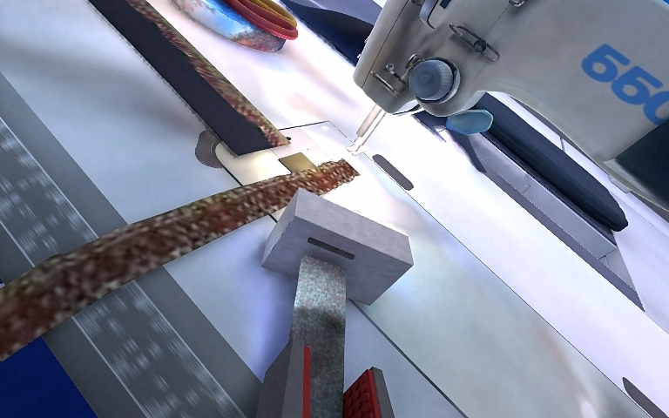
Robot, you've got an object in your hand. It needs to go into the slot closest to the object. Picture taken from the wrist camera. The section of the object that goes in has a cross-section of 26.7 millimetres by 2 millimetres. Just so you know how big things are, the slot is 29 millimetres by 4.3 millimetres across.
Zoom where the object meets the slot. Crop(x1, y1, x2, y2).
crop(180, 138, 460, 418)
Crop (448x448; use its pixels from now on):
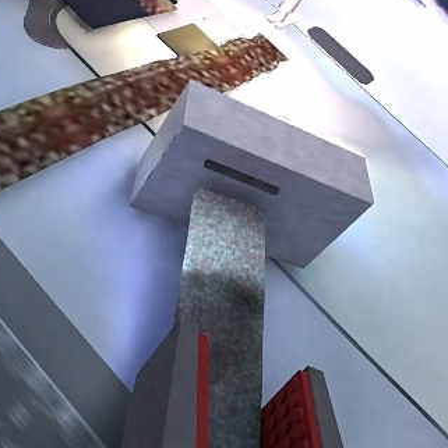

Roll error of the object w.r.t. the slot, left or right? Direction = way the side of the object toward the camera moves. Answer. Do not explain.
Left

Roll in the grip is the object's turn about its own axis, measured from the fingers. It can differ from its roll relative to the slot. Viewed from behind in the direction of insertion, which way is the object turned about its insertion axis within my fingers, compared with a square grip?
Anticlockwise

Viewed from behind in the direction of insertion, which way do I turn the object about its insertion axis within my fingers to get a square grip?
Clockwise

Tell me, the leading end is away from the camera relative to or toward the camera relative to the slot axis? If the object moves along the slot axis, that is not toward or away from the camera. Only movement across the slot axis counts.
Away

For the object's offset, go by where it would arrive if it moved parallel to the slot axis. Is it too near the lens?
No

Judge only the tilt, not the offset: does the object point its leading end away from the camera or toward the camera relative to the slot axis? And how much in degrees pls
Toward, 2°

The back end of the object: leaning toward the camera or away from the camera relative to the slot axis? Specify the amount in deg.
Away, 2°

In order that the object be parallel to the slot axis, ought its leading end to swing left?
Yes

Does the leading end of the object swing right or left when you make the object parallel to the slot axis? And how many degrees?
Left, 2°
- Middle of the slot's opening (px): (242, 177)
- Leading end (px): (231, 198)
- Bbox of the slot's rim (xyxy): [203, 160, 280, 194]
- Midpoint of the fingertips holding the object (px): (231, 385)
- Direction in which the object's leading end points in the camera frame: [0.05, -0.67, 0.74]
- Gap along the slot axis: 4.5 mm
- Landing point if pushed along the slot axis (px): (231, 188)
